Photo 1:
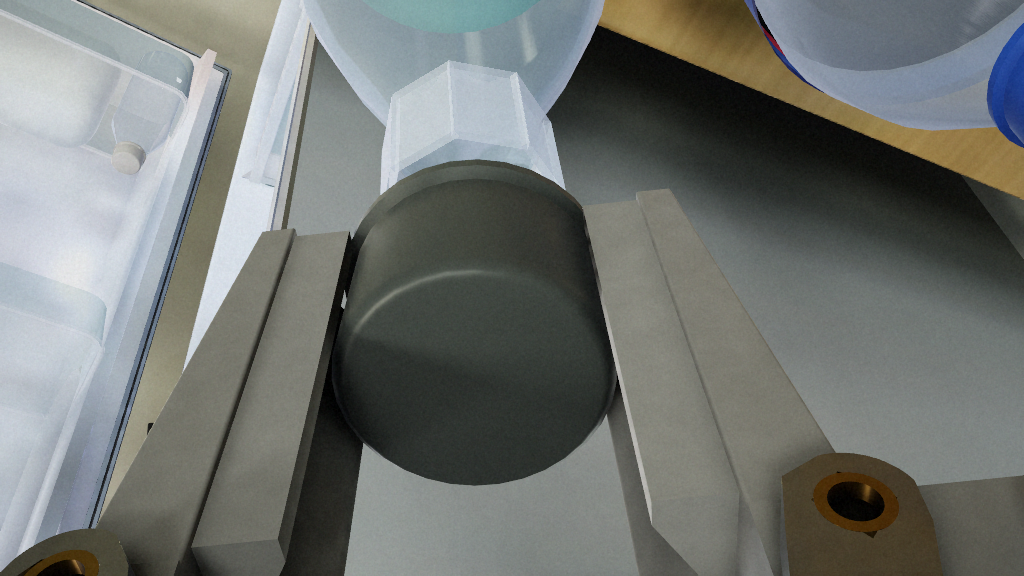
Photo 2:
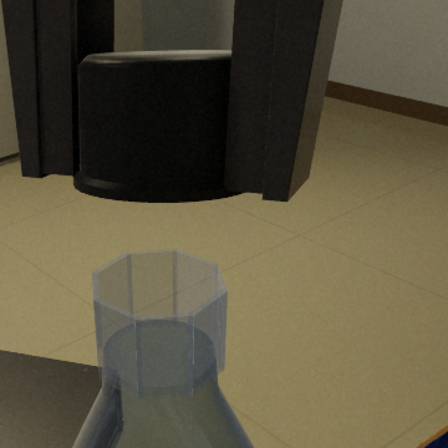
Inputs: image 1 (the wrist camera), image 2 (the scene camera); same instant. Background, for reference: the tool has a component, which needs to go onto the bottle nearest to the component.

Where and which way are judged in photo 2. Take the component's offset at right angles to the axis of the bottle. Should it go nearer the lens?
Yes

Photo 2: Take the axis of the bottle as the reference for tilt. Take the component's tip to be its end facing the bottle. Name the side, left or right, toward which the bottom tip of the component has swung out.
left

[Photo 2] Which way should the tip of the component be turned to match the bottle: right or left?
Right

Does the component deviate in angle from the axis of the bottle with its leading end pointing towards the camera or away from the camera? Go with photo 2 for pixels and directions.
towards

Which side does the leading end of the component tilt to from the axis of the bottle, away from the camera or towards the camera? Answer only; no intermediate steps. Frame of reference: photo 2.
towards

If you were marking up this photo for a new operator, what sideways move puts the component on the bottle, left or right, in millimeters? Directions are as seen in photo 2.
Left, 1.6 mm

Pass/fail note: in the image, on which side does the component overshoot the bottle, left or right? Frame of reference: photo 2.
Right

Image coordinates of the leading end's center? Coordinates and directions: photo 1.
(477, 280)

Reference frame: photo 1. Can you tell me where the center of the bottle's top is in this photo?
(472, 209)

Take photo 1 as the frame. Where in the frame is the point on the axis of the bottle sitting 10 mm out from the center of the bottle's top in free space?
(475, 248)

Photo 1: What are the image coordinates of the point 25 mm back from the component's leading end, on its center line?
(474, 384)

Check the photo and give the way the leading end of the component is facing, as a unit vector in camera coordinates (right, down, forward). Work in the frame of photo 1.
[-0.02, -0.51, 0.86]

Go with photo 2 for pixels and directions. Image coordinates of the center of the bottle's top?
(157, 280)

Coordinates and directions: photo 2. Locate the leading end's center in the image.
(162, 182)

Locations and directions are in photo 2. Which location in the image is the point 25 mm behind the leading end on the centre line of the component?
(164, 58)

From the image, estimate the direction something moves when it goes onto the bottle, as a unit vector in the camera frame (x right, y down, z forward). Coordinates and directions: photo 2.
[0.09, 0.84, 0.53]

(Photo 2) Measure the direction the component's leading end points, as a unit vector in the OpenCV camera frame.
[0.03, 0.94, 0.35]

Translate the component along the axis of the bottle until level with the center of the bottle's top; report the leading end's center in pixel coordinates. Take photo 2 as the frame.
(164, 271)

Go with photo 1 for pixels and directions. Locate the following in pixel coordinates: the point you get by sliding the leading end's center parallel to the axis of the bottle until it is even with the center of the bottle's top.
(470, 189)

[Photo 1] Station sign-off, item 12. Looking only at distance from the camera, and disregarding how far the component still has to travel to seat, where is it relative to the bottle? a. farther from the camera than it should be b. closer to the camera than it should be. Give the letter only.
b

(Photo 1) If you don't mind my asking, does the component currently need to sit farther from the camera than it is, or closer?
farther
